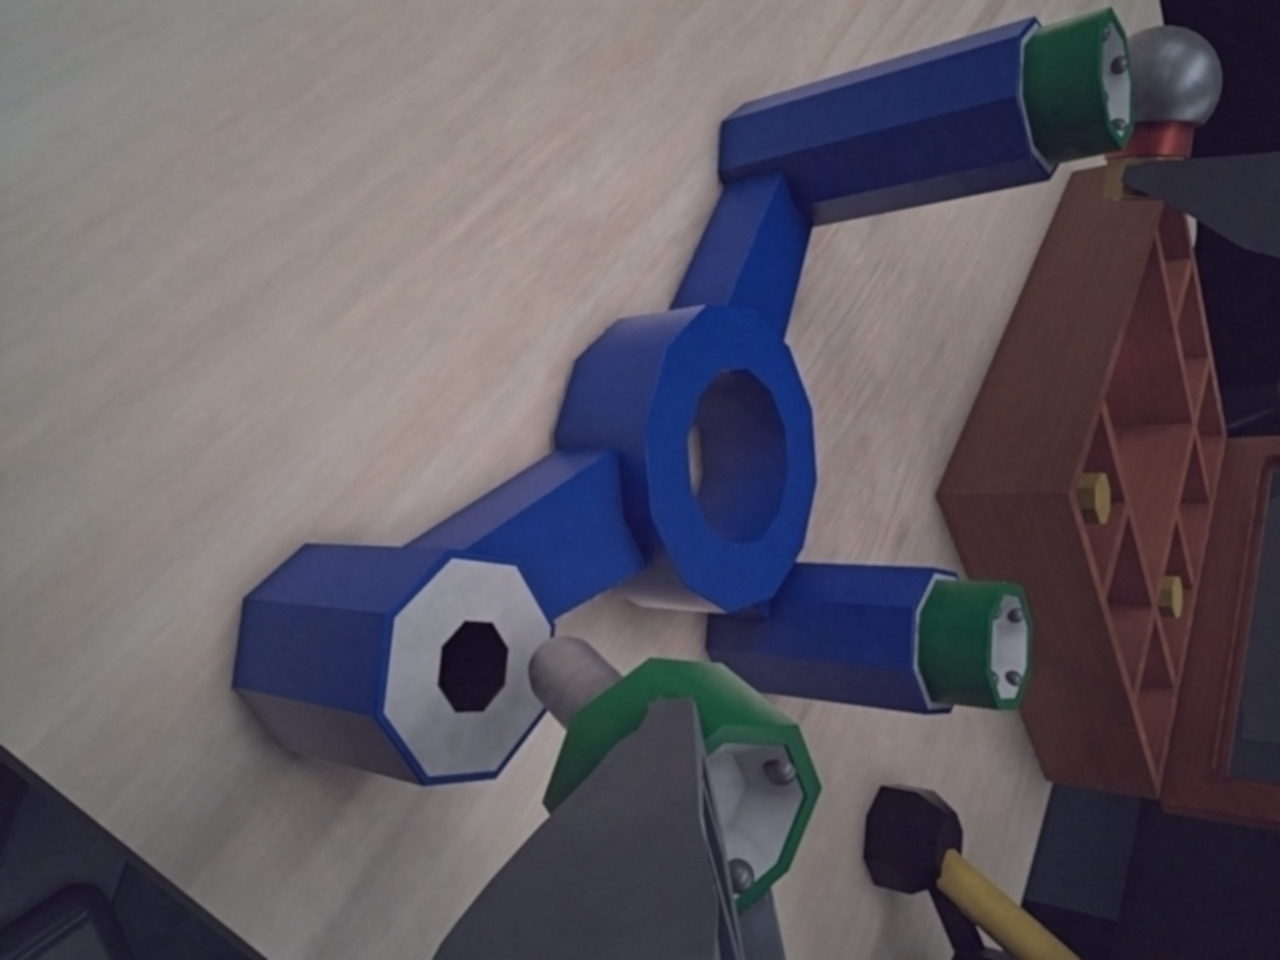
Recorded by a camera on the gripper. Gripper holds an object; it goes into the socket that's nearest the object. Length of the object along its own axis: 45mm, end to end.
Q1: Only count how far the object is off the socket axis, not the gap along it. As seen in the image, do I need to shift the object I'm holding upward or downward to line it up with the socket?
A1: downward
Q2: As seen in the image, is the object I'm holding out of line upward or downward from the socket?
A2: upward
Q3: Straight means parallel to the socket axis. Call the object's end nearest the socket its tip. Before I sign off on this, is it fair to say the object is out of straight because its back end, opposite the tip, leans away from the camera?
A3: No
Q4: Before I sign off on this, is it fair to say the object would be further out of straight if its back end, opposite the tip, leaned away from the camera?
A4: No
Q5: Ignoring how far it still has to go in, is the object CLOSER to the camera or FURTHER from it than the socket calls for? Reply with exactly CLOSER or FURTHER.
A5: FURTHER
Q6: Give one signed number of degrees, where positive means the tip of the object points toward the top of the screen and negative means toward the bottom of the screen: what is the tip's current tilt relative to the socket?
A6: 23.5
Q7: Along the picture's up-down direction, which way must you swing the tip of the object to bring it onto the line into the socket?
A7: Downward
